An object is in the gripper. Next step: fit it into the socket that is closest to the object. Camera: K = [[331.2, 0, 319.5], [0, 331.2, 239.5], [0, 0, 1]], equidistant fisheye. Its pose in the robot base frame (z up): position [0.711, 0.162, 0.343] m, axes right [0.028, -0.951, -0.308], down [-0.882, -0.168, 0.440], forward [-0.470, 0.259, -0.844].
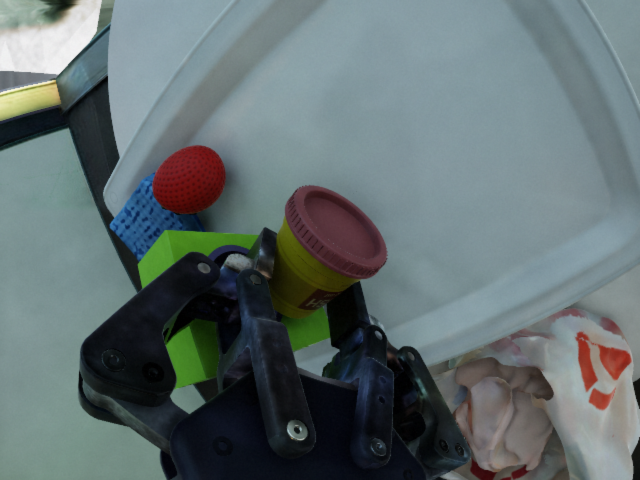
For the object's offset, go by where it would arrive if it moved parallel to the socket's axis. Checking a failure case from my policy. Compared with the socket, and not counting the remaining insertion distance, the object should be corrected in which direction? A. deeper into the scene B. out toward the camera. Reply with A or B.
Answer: B
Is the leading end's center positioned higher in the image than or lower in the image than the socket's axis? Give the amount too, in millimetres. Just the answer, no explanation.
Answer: lower, 11.1 mm
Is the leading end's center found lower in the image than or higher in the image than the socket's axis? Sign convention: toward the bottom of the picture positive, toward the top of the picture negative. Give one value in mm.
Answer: 11.1
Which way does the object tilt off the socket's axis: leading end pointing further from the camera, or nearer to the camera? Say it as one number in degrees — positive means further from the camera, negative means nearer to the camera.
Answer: 2
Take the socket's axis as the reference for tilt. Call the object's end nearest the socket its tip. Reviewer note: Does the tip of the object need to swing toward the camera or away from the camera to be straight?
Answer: The tip needs to swing 2° toward the camera.
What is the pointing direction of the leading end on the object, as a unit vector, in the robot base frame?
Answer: [-0.84, 0.54, 0.04]
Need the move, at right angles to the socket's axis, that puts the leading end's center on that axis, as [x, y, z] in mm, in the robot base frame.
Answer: [11.7, 10.6, 16.8]
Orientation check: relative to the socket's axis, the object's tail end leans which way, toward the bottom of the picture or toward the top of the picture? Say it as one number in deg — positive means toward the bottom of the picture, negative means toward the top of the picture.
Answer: -15
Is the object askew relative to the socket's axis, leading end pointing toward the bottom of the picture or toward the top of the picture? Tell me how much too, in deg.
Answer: down, 15 degrees
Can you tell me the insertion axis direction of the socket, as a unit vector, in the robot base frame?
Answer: [-0.67, 0.74, 0.00]
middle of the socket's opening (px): (245, 289)
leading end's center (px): (287, 289)
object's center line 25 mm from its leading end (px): (313, 259)
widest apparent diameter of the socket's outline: 86 px
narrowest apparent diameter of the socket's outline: 62 px
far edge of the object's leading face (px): (305, 277)
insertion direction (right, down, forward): [-0.72, 0.47, 0.51]
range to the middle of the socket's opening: 16.5 cm
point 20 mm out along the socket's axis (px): (271, 273)
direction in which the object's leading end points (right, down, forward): [-0.55, 0.67, 0.51]
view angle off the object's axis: 49 degrees
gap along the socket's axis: 6.2 mm
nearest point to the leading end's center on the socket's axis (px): (253, 284)
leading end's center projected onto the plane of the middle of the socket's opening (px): (280, 294)
